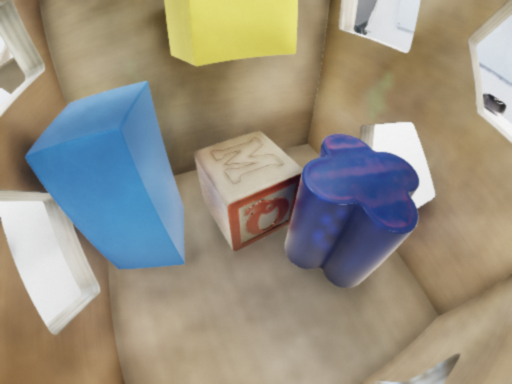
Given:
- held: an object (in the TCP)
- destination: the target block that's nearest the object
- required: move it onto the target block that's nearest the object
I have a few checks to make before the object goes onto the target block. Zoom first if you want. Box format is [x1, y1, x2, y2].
[100, 0, 390, 290]
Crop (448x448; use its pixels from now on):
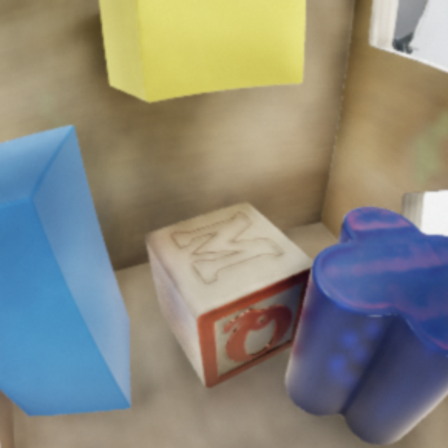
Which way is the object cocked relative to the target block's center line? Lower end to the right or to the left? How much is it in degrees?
Right, 1.5 degrees
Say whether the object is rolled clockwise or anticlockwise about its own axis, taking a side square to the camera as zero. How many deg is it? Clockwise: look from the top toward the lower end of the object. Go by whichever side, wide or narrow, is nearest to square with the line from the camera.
Anticlockwise, 23.6 degrees
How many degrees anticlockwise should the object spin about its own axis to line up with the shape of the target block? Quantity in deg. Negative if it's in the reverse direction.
0.3
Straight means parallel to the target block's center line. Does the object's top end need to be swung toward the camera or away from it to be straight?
The top end needs to be swung toward the camera.
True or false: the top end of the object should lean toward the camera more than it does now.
True
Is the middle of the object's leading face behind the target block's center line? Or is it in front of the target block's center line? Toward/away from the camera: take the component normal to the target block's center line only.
Behind
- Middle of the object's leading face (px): (197, 80)
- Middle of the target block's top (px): (226, 246)
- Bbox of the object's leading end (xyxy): [109, 68, 304, 103]
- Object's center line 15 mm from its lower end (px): (193, 9)
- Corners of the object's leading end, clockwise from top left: (109, 86), (227, 68), (304, 84), (147, 103)
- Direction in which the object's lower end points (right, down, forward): [0.01, 0.71, 0.70]
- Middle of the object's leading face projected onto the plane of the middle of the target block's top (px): (203, 218)
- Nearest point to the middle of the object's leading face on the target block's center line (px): (225, 92)
